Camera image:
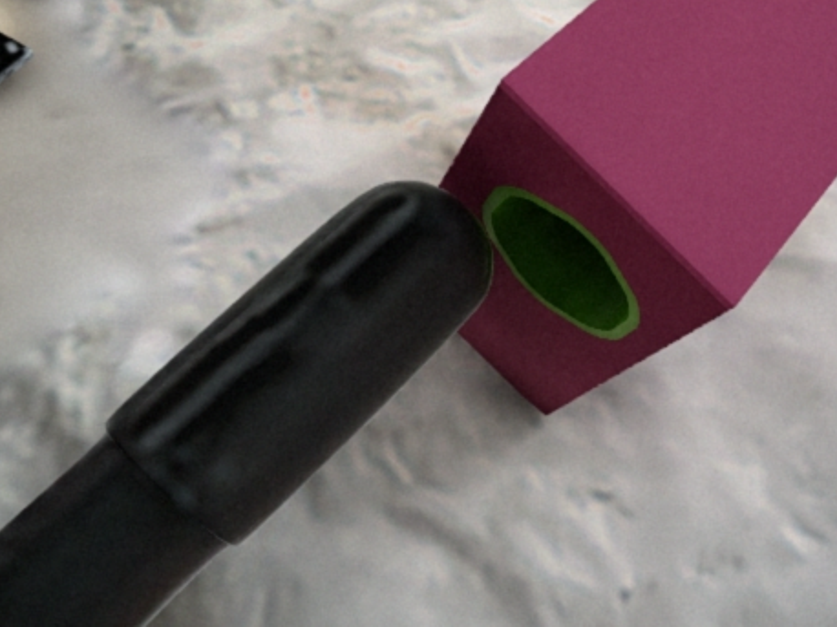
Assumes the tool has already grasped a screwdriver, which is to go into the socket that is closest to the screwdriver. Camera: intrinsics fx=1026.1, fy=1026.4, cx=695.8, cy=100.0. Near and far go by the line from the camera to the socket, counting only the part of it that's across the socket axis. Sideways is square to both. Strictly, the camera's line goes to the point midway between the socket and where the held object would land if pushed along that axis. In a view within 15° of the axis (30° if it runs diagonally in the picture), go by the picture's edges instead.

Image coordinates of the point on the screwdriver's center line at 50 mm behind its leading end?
[110, 552]
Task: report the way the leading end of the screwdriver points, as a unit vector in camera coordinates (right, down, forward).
[0.61, -0.65, 0.45]
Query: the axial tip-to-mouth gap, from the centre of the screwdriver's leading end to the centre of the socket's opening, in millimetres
4.3 mm
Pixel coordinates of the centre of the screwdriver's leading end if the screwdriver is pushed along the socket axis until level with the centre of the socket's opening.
[485, 190]
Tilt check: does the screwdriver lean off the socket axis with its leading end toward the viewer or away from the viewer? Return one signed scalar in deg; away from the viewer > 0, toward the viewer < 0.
-9
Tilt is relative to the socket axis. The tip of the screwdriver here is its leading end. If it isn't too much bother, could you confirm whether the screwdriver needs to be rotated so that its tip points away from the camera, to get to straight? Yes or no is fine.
Yes
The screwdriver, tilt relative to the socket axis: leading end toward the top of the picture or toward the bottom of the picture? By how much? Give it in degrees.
up, 1°
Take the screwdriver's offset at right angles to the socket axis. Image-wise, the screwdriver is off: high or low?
High
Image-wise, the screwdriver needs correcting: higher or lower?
Lower
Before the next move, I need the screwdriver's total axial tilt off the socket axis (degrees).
9°
